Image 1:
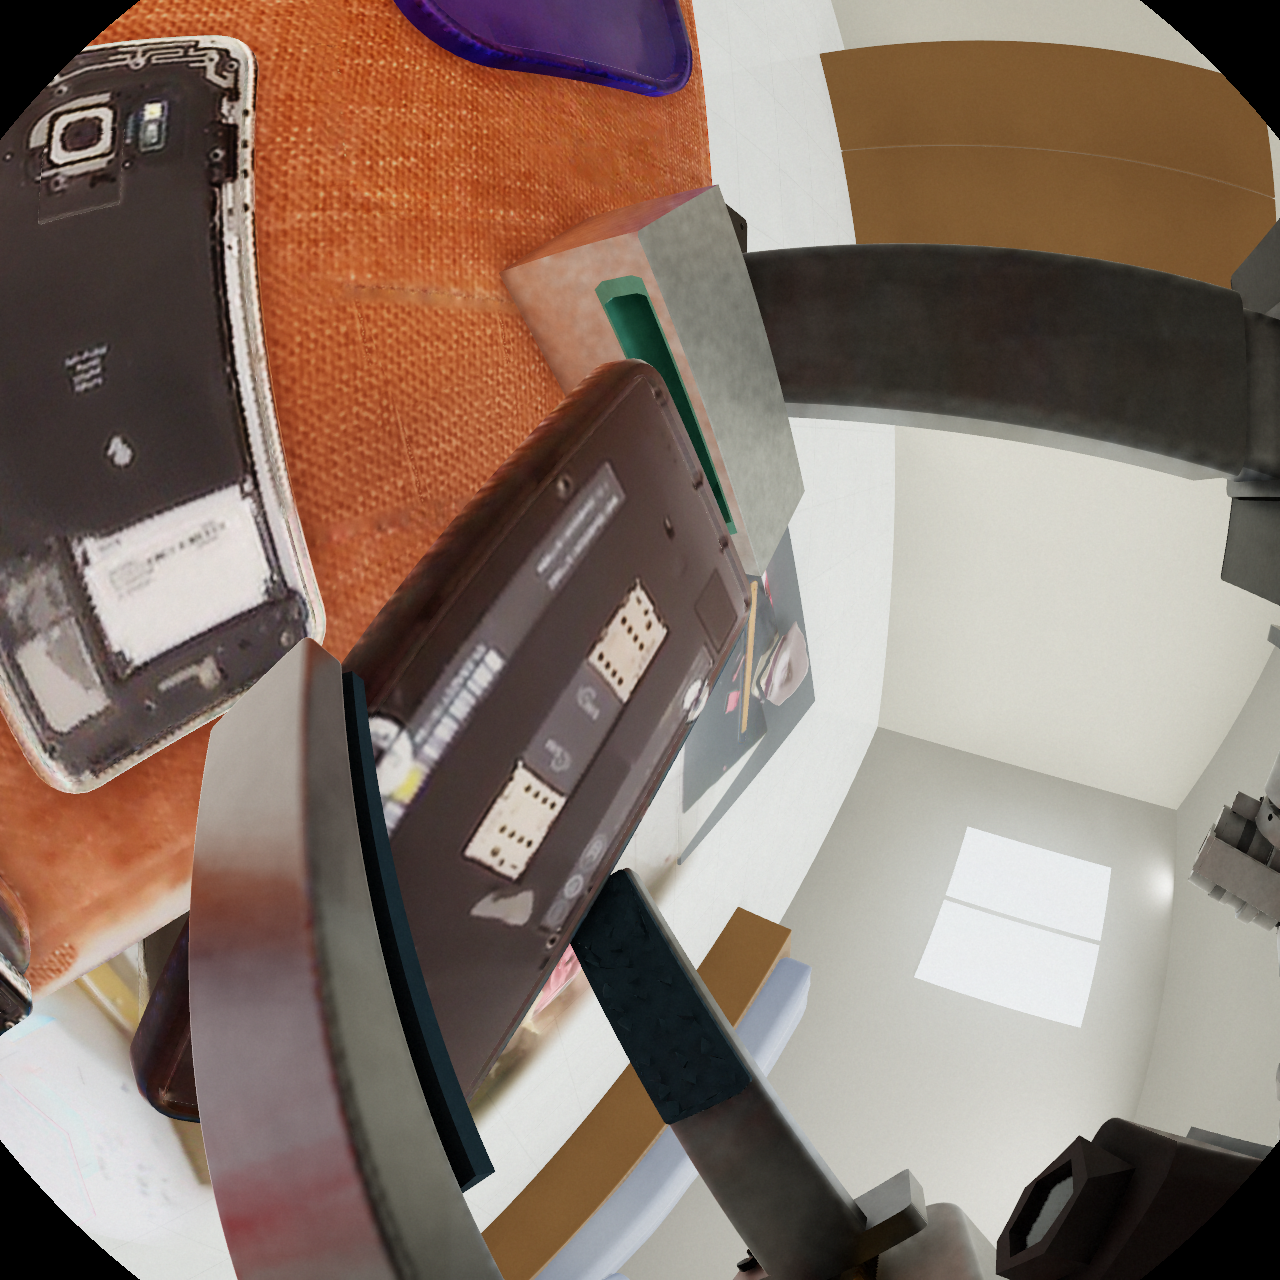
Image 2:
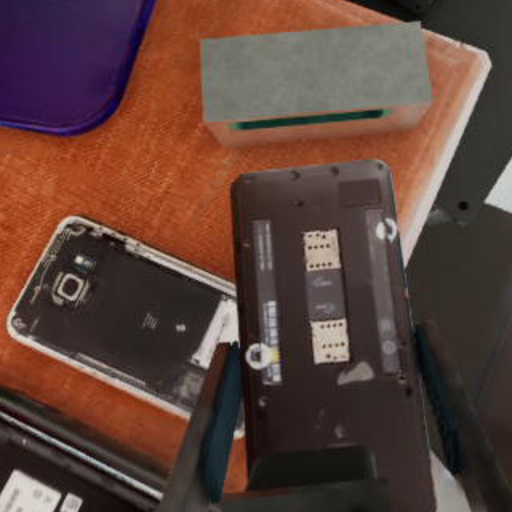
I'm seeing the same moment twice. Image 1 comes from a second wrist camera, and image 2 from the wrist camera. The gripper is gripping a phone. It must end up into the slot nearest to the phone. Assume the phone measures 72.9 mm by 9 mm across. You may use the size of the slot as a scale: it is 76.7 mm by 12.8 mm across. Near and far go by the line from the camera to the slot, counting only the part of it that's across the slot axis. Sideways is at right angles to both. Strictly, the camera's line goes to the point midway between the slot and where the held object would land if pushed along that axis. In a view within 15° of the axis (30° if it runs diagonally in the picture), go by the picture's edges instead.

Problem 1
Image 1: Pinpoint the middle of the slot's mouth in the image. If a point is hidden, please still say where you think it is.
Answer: [675, 421]
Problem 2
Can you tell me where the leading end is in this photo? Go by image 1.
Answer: [698, 492]
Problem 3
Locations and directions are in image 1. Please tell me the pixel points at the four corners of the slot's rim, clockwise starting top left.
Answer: [601, 299], [644, 291], [732, 524], [696, 519]
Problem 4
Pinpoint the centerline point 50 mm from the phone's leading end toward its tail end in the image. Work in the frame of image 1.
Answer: [572, 687]
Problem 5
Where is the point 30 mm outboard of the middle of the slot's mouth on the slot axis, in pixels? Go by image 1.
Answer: [619, 493]
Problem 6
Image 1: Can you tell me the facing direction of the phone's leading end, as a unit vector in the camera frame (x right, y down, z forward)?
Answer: [0.48, -0.79, 0.38]
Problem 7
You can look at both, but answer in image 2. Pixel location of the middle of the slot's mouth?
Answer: [310, 120]
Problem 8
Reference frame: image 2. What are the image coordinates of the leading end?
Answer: [309, 167]
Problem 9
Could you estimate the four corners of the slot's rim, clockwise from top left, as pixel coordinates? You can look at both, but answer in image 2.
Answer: [235, 122], [384, 109], [381, 117], [239, 130]
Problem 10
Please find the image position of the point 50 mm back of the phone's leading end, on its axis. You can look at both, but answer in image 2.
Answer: [320, 279]
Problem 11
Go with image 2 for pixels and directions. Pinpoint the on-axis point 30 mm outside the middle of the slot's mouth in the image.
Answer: [316, 175]
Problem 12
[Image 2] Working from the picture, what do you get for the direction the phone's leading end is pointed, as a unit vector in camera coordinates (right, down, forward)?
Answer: [-0.11, -0.97, 0.21]
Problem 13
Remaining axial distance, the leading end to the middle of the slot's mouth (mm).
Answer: 31 mm
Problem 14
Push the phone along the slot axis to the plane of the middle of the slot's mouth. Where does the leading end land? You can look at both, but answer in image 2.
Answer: [303, 104]
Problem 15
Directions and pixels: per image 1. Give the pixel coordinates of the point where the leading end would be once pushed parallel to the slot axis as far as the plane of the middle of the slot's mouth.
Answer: [751, 412]
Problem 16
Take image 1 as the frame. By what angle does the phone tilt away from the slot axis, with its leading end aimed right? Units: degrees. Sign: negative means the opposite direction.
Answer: 0
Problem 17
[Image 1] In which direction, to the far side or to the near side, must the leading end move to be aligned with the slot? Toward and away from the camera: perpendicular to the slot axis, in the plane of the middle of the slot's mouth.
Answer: far side
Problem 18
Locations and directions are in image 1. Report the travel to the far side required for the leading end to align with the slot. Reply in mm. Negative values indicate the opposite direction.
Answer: 19
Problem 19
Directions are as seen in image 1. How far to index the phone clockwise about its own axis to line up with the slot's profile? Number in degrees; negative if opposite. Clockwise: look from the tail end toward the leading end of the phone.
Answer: 2
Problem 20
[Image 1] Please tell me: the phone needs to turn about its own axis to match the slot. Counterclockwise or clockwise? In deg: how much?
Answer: clockwise, 2°
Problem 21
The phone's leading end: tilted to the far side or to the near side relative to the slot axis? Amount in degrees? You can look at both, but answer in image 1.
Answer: 0°
